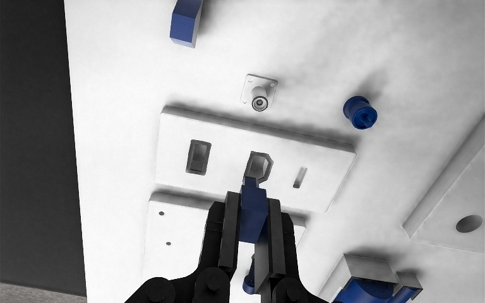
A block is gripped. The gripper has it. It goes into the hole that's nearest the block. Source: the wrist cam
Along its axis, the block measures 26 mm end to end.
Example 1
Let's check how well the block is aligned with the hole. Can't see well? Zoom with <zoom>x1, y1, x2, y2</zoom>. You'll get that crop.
<zoom>160, 110, 310, 260</zoom>
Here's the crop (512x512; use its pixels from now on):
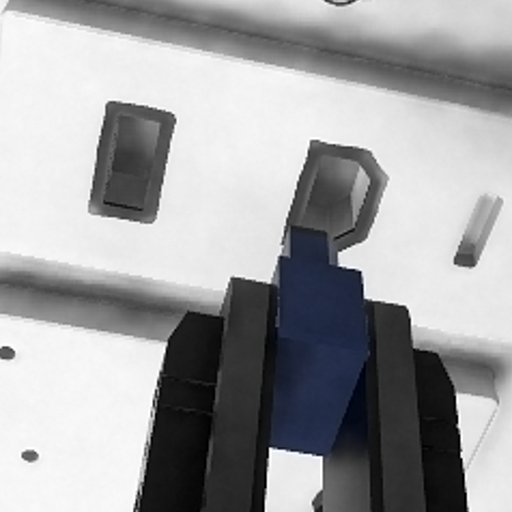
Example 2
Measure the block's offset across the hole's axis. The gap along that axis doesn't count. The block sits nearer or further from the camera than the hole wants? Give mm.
Nearer, 6 mm.
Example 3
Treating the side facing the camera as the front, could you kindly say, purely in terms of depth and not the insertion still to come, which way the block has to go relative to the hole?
Toward the back
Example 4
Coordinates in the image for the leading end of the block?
[302, 270]
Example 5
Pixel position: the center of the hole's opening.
[335, 202]
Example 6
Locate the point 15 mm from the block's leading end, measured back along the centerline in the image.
[303, 339]
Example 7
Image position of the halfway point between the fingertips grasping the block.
[301, 369]
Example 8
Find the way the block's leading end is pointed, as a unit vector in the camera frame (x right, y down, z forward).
[0.01, -0.55, 0.84]
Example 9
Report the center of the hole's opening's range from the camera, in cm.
18.0 cm
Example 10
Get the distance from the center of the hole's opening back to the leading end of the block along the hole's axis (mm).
26
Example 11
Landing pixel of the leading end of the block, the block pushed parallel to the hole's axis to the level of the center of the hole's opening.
[299, 174]
